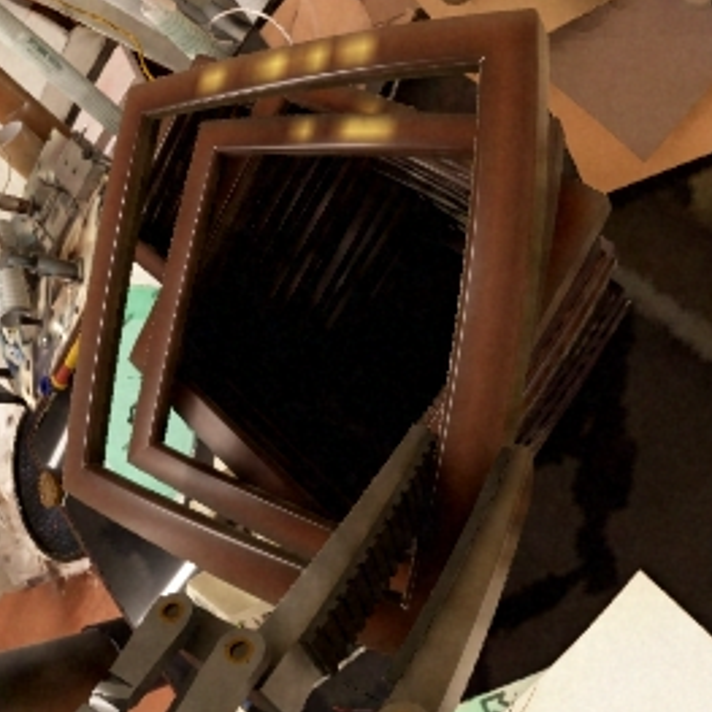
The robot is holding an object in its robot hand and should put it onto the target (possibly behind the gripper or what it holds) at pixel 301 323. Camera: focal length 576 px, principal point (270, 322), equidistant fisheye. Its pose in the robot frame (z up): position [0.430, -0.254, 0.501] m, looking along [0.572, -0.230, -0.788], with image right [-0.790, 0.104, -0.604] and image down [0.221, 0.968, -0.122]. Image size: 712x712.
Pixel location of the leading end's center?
(268, 307)
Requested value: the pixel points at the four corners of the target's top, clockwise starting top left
(200, 120), (559, 114), (444, 622), (124, 462)
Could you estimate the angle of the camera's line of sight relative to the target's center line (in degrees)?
35.0
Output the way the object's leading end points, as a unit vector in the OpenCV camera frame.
[0.61, 0.11, 0.79]
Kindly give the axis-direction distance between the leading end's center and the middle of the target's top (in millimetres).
36
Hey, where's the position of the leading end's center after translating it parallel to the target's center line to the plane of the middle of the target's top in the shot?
(325, 320)
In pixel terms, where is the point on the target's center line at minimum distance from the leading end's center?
(243, 311)
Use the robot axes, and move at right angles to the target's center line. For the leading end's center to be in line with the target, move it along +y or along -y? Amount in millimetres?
1 mm -y
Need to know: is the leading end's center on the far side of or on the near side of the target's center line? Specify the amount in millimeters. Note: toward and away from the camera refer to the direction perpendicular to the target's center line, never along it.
11 mm to the near side
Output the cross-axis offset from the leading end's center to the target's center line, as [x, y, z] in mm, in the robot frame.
[11.2, -1.4, 0.0]
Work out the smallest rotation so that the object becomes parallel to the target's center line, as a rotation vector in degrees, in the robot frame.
[0, 0, 0]
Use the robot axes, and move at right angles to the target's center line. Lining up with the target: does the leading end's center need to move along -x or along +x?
+x
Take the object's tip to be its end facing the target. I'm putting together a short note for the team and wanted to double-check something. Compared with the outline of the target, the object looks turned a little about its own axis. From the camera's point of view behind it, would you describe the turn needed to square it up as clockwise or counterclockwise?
Clockwise
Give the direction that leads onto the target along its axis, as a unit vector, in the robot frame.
[0.00, 0.00, -1.00]
